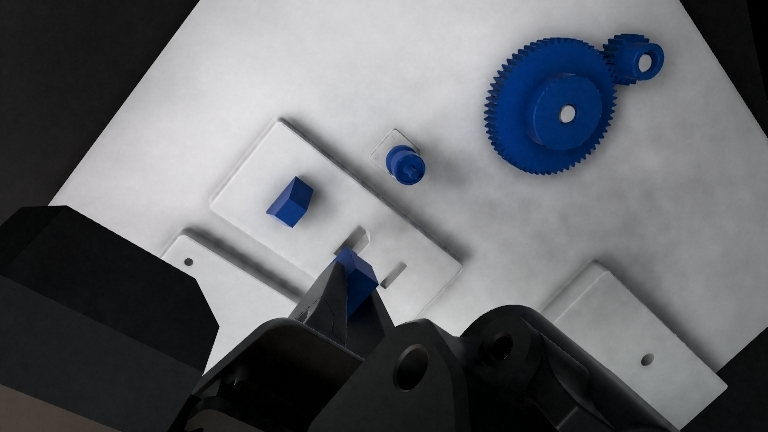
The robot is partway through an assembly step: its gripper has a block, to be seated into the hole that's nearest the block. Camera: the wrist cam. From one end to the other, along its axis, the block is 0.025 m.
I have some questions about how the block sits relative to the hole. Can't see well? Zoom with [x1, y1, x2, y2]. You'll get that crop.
[300, 220, 410, 330]
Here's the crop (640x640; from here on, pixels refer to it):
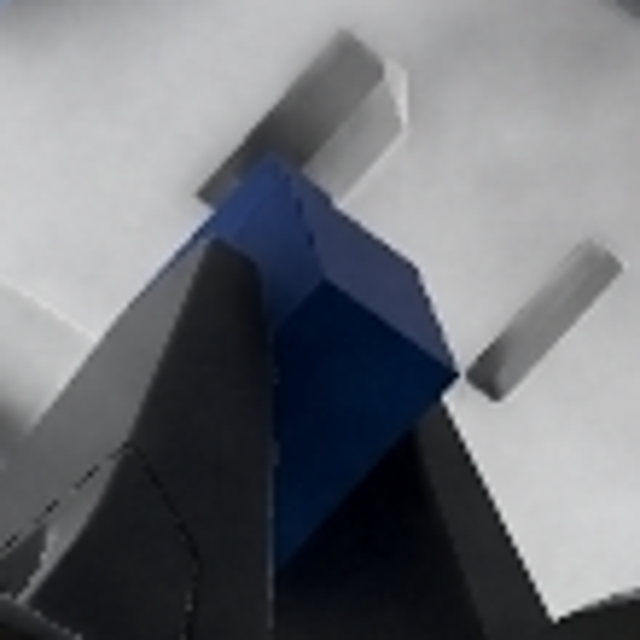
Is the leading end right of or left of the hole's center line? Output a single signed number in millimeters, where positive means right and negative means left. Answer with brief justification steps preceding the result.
Leading end at (237, 260), hole at (314, 145)
Gap along the axis ≈ 19.5 mm
Pushed straight in, it lands at (208, 149)
Its miss has a component of 102.7 px left
Scale that way ≈ 12.36 px/mm
Offset = 102.7 / 12.36 = 8.3 mm
=> -8.3
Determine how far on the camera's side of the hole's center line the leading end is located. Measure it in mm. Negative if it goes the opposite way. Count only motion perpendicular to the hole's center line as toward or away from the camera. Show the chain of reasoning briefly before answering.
Leading end at (237, 260), hole at (314, 145)
Gap along the axis ≈ 19.5 mm
Pushed straight in, it lands at (208, 149)
Its miss has a component of 28.3 px toward the camera
Scale that way ≈ 11.03 px/mm
Offset = 28.3 / 11.03 = 2.6 mm
=> 2.6
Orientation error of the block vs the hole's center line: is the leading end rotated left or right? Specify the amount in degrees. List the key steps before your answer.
Leading end at (237, 260)
20 mm back along its center line: (276, 398)
If it were straight, that would be at (273, 396)
The difference has a component of 2.9 px right
At about 14.83 px/mm, that's 2.9 / 14.83 = 0.2 mm
Its back end leans asin(0.2 / 20) = 1° that way, so its leading end points left
=> 1° left
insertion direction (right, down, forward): [-0.20, -0.37, 0.91]
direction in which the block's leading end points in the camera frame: [-0.22, -0.38, 0.90]
